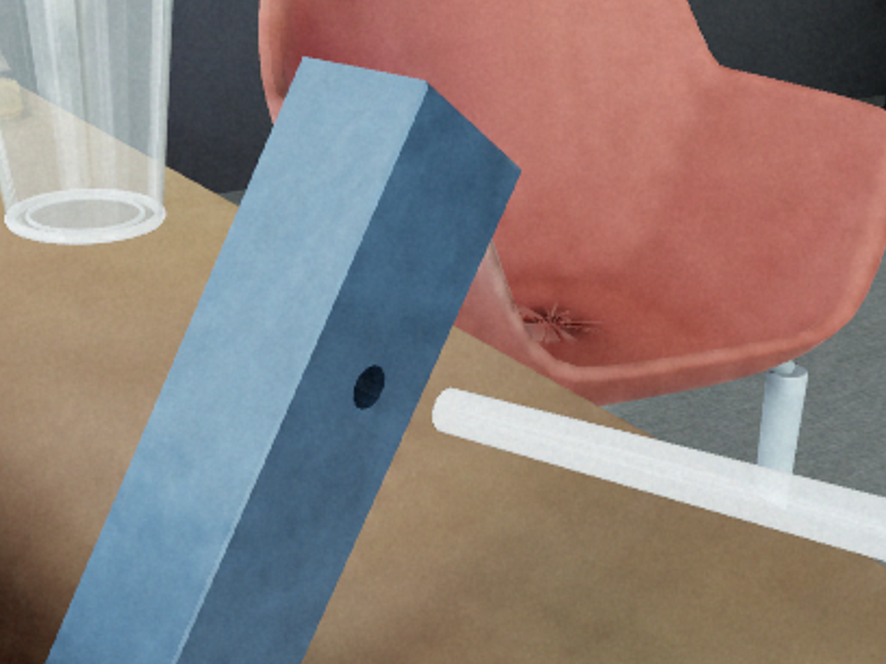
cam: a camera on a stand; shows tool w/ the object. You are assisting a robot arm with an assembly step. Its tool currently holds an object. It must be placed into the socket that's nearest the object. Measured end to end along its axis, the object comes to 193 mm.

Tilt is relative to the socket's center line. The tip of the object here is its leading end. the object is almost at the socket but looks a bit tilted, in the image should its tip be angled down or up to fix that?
its tip should be angled up.
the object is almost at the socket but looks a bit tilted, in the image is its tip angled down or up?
its tip is angled down.
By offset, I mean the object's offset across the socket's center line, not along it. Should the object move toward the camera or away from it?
away
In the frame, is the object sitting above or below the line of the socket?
Above
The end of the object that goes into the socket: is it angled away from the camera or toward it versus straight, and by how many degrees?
Away from the camera, 5°
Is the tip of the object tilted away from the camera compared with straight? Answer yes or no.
yes
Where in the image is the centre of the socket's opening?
(369, 387)
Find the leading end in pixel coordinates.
(447, 410)
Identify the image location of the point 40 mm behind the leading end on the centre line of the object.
(740, 489)
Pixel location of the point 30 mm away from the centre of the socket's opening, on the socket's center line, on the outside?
(545, 466)
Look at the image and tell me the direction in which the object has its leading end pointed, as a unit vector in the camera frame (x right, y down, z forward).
[-0.69, -0.24, 0.68]
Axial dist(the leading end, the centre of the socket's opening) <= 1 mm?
No
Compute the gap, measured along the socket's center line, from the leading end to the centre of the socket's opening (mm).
15 mm
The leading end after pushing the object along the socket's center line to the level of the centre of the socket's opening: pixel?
(366, 374)
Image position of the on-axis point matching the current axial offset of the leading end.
(449, 423)
